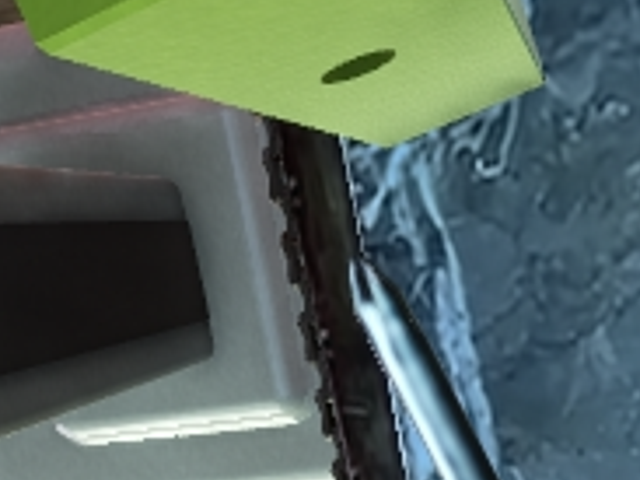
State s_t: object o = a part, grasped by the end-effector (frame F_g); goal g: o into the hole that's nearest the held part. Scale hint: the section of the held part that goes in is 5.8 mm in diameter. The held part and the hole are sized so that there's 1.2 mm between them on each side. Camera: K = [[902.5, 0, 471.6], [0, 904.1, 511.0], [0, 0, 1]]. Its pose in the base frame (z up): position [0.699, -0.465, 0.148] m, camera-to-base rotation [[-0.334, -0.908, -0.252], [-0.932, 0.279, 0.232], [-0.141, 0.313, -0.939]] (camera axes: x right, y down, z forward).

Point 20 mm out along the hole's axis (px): (428, 263)

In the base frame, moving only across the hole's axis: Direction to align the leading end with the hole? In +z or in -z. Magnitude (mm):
+z, 0.5 mm
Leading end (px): (354, 255)
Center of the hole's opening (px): (358, 67)
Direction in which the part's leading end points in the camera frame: [-0.45, -0.86, -0.24]
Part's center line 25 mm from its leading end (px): (460, 459)

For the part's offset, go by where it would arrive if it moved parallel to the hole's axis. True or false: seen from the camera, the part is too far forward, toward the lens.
False

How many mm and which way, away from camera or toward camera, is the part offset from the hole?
2.2 mm away from the camera.

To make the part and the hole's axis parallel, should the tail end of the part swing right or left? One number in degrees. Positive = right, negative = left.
-7.4
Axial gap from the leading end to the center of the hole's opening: 16.6 mm

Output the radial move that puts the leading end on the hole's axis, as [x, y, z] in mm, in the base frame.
[0.0, -7.4, 0.5]
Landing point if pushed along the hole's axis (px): (294, 96)

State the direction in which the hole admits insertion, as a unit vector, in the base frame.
[1.00, 0.00, 0.00]

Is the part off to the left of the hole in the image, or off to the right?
It's off to the left.
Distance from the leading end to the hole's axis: 7.4 mm
